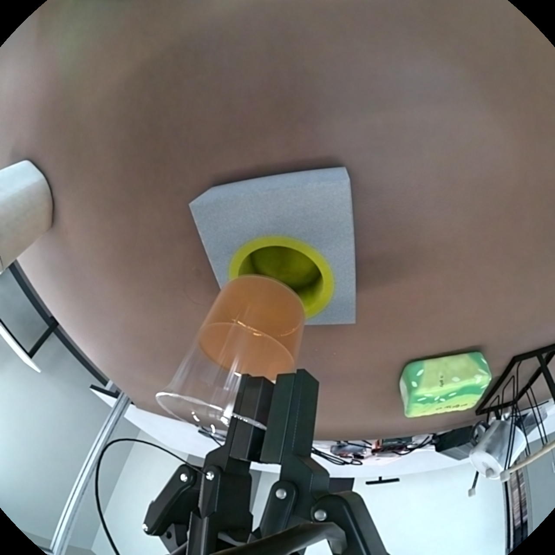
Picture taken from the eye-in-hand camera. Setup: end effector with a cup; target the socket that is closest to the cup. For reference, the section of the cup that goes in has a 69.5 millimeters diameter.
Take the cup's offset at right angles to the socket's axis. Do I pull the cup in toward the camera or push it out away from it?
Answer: Pull it in toward the camera, 2.9 mm.
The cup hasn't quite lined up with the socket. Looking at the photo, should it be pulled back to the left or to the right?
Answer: It should be pulled back to the right.
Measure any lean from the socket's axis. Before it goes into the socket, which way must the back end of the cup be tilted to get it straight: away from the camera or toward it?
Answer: The back end must be tilted 3.9° toward the camera.
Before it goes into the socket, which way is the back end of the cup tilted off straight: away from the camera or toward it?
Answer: The back end is tilted 3.9° away from the camera.
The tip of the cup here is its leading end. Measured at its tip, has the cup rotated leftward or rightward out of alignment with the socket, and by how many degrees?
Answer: Rightward, 1.5°
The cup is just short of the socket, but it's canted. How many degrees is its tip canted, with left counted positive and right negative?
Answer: -1.5°
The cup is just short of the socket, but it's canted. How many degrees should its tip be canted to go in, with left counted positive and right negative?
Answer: +1.5°
